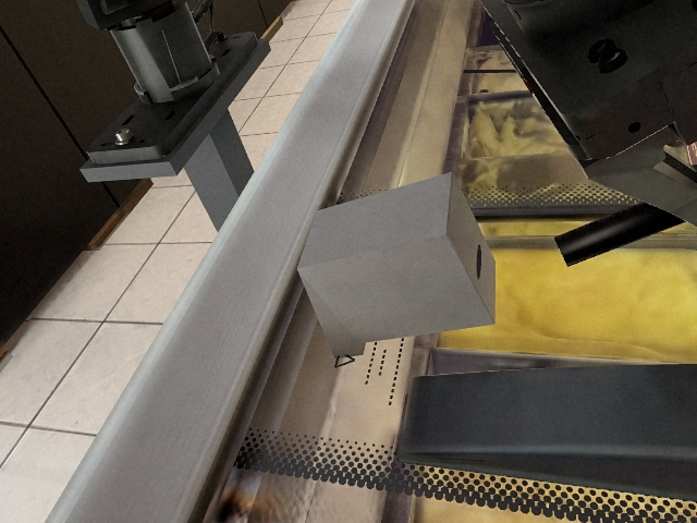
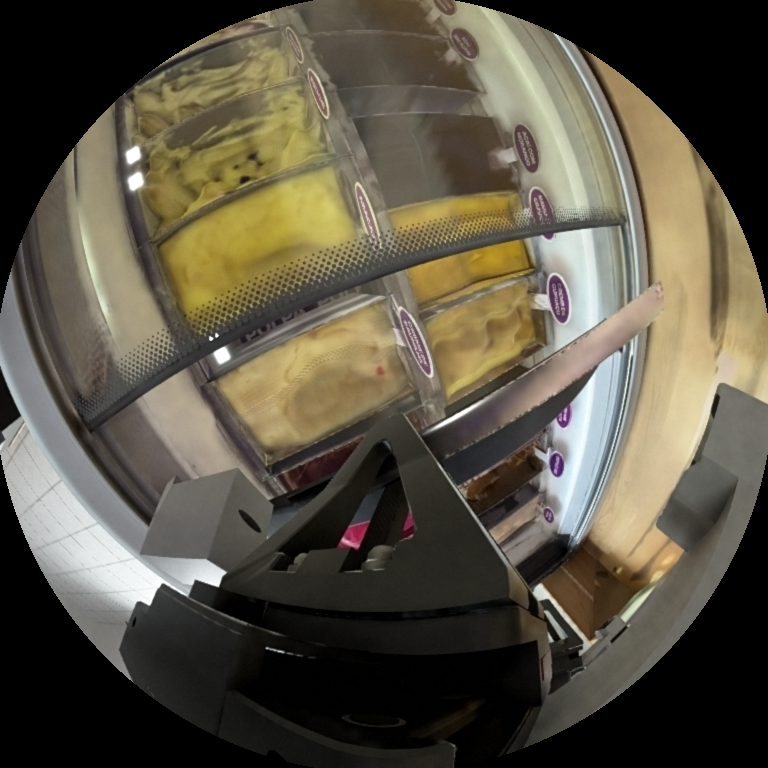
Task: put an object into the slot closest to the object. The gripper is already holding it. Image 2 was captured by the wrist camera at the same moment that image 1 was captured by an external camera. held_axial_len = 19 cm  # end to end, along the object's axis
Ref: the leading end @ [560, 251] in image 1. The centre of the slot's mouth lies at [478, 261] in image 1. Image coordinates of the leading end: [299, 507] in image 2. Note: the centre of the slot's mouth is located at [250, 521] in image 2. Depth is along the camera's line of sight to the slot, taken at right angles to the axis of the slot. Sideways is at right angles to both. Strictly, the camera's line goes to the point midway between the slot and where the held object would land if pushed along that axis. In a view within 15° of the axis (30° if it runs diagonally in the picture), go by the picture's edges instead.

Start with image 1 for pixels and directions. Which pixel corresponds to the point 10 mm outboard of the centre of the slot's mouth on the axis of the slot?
[504, 256]
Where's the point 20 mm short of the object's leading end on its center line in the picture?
[616, 229]
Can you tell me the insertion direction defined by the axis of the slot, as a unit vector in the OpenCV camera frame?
[-0.86, 0.20, 0.47]
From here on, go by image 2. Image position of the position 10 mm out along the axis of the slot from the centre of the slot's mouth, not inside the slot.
[265, 519]
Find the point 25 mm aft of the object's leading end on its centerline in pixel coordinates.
[342, 489]
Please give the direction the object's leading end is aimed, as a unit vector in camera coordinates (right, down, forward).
[-0.84, 0.49, 0.21]
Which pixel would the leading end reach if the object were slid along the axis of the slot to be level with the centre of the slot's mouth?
[251, 516]
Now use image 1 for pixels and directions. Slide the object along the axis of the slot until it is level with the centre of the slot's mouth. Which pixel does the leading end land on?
[481, 267]
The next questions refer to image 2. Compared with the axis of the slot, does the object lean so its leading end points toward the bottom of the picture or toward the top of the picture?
Down
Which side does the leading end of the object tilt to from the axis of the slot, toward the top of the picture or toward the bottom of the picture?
Down
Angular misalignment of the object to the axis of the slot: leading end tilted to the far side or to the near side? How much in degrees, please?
12 degrees to the far side
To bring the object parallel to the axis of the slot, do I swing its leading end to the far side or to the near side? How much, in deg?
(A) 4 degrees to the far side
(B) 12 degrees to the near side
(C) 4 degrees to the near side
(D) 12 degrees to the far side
B
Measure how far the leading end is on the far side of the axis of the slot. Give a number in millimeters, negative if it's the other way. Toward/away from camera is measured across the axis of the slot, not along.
2.1
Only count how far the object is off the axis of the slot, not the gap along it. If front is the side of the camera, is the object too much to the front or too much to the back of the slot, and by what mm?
Too much to the back, 2.1 mm.
